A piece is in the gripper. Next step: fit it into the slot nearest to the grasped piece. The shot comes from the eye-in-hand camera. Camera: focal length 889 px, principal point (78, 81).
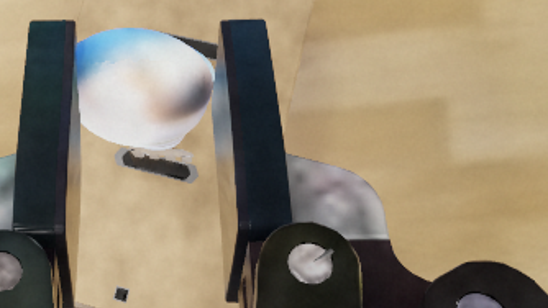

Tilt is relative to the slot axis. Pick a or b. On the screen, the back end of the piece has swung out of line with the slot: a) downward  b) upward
a
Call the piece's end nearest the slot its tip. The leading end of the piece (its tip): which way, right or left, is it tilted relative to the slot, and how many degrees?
Left, 2°
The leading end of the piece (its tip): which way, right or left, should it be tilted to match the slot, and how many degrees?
Right, 2°
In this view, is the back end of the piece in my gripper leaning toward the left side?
No
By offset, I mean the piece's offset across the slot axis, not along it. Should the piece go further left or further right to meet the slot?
left
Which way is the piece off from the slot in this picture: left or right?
right
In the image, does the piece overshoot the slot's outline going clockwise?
No.
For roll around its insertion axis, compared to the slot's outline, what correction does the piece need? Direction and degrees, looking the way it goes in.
Clockwise 8°
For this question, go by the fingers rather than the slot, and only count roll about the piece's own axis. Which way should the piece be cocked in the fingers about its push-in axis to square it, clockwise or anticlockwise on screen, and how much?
anticlockwise, 8°
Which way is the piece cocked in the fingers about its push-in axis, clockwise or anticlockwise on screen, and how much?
clockwise, 8°
